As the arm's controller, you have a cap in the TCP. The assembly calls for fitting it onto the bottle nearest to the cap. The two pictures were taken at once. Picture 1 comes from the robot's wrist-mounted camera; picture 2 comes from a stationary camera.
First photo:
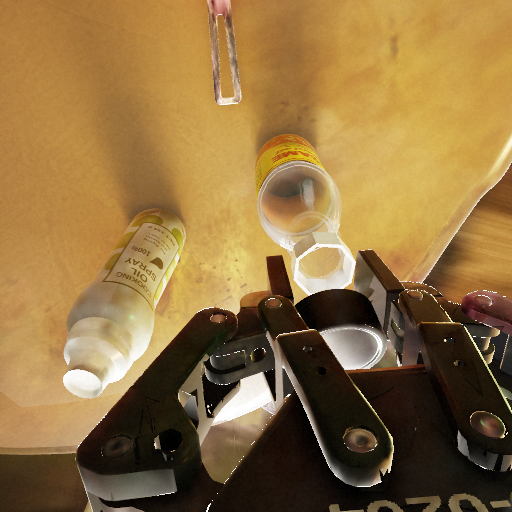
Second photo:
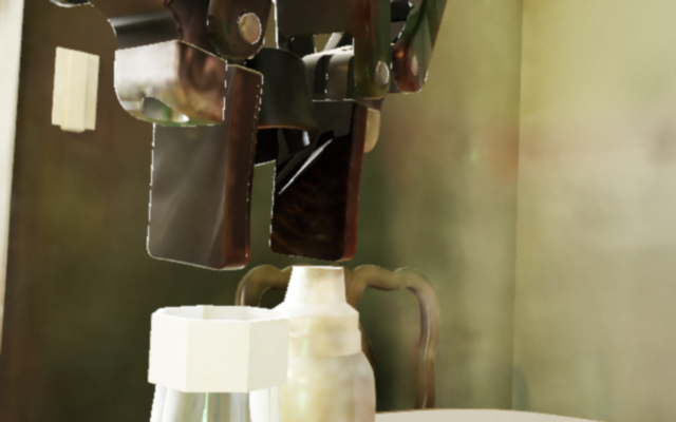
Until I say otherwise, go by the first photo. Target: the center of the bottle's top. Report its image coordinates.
[324, 270]
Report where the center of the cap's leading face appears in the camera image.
[328, 318]
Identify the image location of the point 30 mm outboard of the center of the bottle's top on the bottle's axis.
[337, 307]
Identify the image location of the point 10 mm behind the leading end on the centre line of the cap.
[334, 339]
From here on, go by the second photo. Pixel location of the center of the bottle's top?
[223, 312]
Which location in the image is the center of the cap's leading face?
[242, 151]
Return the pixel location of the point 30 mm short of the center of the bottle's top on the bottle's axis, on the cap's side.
[230, 174]
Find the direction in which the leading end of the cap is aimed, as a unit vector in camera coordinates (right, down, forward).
[0.20, 0.97, -0.13]
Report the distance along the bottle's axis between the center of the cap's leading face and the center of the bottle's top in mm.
35.9 mm
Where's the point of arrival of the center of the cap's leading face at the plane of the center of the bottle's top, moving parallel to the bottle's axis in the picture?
[234, 311]
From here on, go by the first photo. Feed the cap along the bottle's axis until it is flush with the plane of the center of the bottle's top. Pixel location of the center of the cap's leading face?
[314, 272]
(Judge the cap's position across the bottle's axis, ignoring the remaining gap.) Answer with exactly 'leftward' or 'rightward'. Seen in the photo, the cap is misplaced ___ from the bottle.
leftward
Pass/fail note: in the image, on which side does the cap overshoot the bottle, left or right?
Left
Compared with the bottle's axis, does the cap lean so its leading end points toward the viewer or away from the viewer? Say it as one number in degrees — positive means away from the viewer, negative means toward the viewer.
-15
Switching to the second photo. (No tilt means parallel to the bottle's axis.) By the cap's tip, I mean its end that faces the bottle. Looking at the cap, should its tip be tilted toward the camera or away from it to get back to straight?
away
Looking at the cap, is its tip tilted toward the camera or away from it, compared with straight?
toward
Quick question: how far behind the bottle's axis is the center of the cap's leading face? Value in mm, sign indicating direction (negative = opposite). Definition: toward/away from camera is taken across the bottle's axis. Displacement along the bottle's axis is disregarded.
4.0
